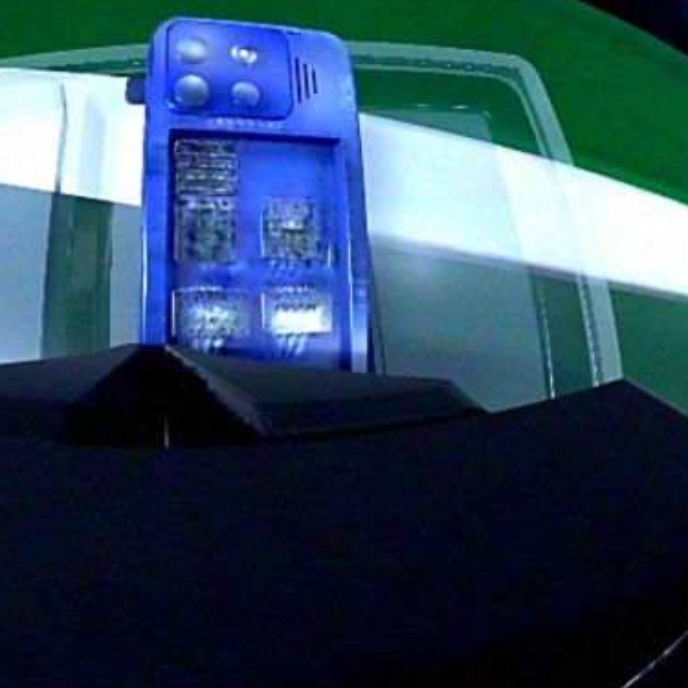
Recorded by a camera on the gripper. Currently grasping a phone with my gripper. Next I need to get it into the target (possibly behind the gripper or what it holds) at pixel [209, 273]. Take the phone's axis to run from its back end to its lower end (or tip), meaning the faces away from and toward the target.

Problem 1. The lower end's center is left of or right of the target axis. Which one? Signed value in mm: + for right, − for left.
+7
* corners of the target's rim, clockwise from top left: (87, 67), (313, 58), (368, 536), (67, 547)
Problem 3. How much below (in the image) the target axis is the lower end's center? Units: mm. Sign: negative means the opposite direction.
+5
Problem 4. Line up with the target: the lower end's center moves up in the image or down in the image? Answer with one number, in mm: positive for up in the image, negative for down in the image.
+5
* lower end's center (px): (238, 273)
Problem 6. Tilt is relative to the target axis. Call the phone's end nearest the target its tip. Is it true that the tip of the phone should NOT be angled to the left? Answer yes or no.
yes
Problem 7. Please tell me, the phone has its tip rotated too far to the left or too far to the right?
Too far to the left.
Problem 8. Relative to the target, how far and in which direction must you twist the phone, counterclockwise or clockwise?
Twist it 2° counterclockwise.
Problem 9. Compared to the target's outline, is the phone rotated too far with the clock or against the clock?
with
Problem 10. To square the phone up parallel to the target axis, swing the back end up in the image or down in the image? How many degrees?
12° up
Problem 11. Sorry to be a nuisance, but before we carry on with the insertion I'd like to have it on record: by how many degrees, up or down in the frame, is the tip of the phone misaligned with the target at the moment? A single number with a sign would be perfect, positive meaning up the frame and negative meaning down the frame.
+12°
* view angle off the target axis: 16°
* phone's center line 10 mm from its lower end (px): (246, 270)
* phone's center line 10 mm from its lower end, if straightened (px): (240, 261)
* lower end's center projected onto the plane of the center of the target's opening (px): (235, 289)
